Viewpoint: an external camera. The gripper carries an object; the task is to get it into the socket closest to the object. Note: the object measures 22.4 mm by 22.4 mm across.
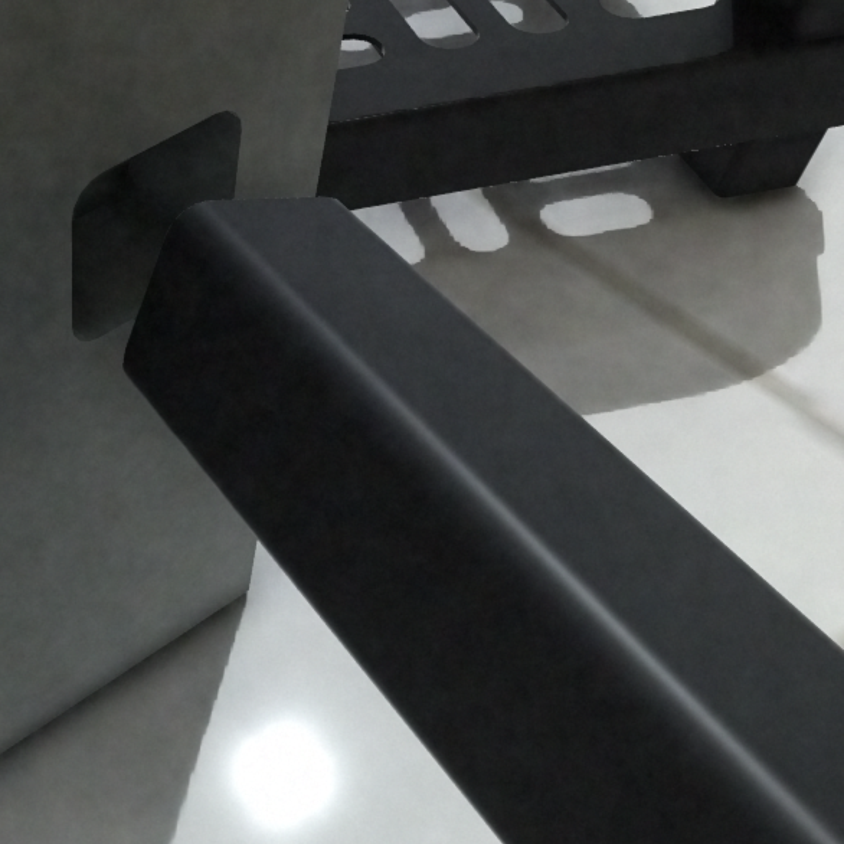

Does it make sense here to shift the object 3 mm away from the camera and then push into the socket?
No. Tilt the object's rear end 7 degrees up in the image and 10 degrees away from the camera, pivoting on its leading end. Roll it 19 degrees counterclockwise, as seen from its rear end. Then make that move, and slide it straight in.
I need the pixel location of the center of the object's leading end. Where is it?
[229, 288]
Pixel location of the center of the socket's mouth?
[155, 230]
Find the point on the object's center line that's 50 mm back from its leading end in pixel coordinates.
[544, 620]
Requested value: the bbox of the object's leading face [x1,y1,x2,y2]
[110, 192, 351, 381]
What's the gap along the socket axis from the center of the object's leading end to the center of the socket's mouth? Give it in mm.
14 mm
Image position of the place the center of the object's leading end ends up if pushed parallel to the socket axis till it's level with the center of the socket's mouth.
[141, 221]
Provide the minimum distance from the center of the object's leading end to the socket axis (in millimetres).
3 mm
